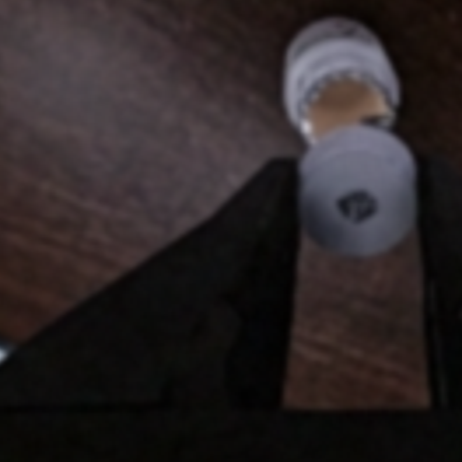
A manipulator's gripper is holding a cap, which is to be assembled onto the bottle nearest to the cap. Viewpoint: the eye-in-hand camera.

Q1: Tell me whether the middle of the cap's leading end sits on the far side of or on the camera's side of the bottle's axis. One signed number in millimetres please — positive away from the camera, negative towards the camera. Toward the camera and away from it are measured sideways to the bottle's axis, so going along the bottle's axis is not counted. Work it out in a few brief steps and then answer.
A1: Leading end at [358, 178], bottle at [347, 118]
Gap along the axis ≈ 12.0 mm
Pushed straight on, it lands at [353, 157]
Its miss has a component of 39.9 px away from the camera
Scale that way ≈ 4.0 px/mm
Offset = 39.9 / 4.0 = 10.0 mm
Answer: 10.0

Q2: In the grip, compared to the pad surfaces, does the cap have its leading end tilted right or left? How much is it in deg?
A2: 0°

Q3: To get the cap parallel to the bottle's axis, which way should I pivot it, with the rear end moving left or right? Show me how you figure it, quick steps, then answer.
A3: Leading end at [358, 178]
10 mm back along its center line: [357, 201]
If it were straight, that would be at [362, 198]
The difference has a component of 5.3 px left
At about 4.88 px/mm, that's 5.3 / 4.88 = 1.1 mm
Its rear end leans asin(1.1 / 10) = 6° that way, so its leading end points right
Answer: right

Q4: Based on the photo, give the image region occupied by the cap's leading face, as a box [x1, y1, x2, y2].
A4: [299, 125, 416, 228]

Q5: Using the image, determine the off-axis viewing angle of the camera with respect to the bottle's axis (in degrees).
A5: 19°

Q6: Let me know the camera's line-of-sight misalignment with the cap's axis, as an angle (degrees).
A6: 28°
